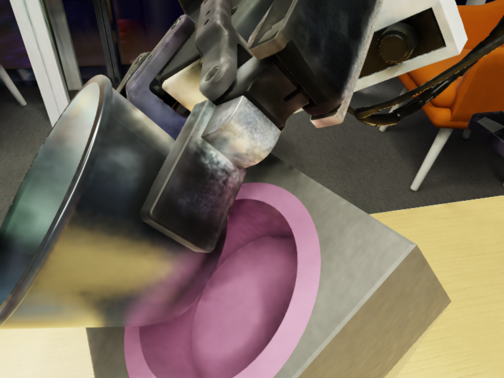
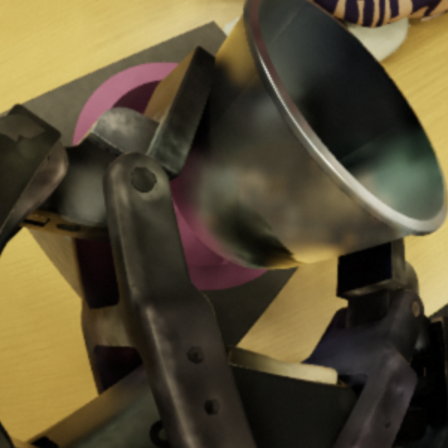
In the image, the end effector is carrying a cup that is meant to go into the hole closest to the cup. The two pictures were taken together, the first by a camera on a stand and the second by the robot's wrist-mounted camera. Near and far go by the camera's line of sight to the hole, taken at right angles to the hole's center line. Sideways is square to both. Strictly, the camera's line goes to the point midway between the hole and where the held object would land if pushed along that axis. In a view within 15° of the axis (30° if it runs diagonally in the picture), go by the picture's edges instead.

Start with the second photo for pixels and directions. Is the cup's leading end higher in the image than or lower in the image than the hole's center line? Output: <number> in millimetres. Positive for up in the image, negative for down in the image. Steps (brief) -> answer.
Leading end at (237, 188), hole at (198, 164)
Gap along the axis ≈ 10.4 mm
Pushed straight in, it lands at (223, 199)
Its miss has a component of 42.5 px down in the image
Scale that way ≈ 2.89 px/mm
Offset = 42.5 / 2.89 = 14.7 mm
Answer: -14.7
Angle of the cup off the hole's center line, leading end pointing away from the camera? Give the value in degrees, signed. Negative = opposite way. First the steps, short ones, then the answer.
If it were straight, the cup would be seen about 37° from end-on
It's seen about 51° from end-on
Its back end leans 51 - 37 = 14° away from the camera, so its leading end points towards the camera
Answer: -14
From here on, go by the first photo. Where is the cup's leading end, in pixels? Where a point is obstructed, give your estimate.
(181, 244)
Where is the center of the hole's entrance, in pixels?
(210, 281)
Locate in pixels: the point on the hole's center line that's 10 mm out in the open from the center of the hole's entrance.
(192, 270)
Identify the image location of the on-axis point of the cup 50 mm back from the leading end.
(44, 194)
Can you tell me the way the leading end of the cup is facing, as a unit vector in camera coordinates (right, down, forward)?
[0.71, 0.39, 0.58]
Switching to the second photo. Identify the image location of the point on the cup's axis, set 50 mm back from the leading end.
(356, 100)
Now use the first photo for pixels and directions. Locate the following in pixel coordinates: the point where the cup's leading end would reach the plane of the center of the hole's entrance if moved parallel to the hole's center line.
(199, 256)
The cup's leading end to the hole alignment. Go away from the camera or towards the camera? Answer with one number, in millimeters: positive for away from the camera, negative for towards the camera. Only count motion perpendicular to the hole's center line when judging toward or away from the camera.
-13.8
